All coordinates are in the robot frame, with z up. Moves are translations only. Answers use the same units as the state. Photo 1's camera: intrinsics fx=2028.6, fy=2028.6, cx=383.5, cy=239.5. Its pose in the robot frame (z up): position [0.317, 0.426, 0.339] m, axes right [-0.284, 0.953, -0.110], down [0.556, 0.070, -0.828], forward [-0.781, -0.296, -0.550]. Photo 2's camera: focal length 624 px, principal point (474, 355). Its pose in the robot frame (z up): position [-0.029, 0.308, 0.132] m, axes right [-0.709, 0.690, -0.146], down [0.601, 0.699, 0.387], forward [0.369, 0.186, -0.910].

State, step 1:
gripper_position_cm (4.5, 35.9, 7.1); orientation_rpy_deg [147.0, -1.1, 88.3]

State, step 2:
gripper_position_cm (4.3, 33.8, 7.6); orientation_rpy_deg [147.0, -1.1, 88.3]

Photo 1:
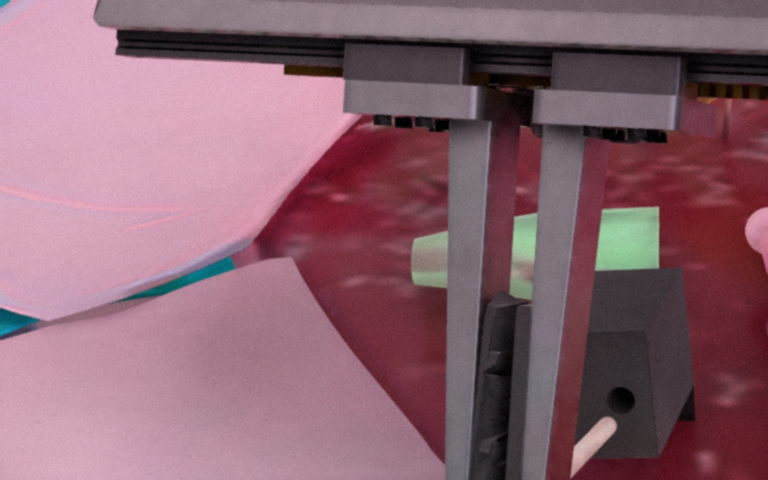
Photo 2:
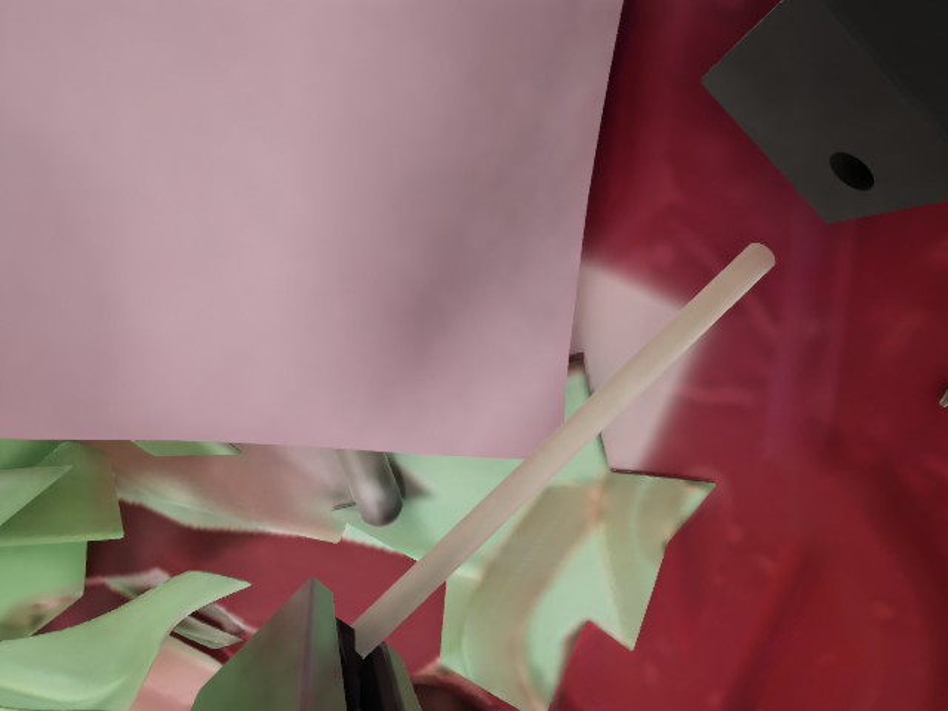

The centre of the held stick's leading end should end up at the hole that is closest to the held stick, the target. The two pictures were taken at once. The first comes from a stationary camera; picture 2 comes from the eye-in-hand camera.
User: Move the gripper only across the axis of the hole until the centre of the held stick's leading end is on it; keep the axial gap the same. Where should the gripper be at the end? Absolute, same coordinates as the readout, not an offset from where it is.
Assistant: (4.3, 33.8, 7.6)
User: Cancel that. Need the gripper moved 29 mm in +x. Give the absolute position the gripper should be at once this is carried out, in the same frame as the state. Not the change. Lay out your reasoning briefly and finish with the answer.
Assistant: Now at (4.3, 33.8, 7.6)
Move by (2.9, 0.0, 0.0)
x: 4.3 + 2.9 = 7.2
y: 33.8 + 0.0 = 33.8
z: 7.6 + 0.0 = 7.6
Answer: (7.2, 33.8, 7.6)
